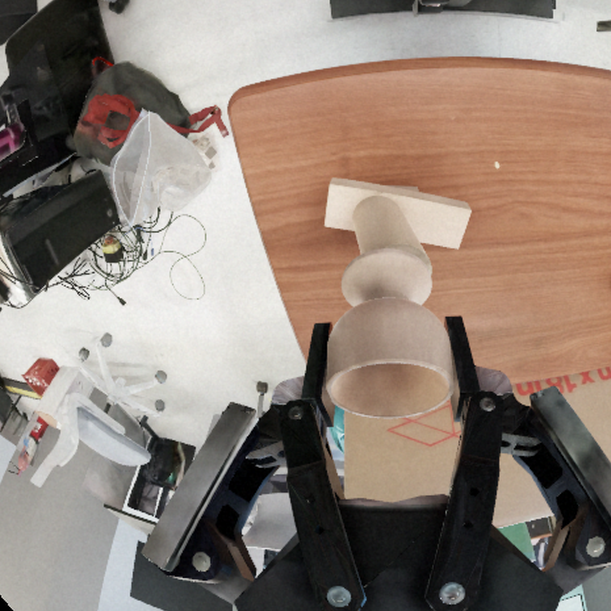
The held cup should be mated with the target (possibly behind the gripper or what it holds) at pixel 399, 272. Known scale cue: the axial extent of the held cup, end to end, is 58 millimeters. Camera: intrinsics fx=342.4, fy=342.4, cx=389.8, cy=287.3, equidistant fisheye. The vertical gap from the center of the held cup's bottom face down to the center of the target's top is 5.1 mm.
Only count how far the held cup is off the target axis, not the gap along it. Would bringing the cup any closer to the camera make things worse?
No
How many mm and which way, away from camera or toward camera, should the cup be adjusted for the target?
1.3 mm toward the camera.
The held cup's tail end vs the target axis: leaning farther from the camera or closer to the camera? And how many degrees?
9° farther
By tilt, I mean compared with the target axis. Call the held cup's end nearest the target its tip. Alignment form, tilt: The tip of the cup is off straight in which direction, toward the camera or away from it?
The tip is off straight by 9° toward the camera.
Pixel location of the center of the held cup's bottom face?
[386, 281]
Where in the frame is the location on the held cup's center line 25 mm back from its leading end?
[387, 323]
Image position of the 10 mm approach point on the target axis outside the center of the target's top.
[400, 284]
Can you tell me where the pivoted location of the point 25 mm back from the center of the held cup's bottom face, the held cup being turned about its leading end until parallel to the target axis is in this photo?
[387, 317]
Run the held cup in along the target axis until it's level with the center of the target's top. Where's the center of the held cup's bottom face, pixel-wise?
[386, 275]
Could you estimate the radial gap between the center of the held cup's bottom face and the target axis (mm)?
6.2
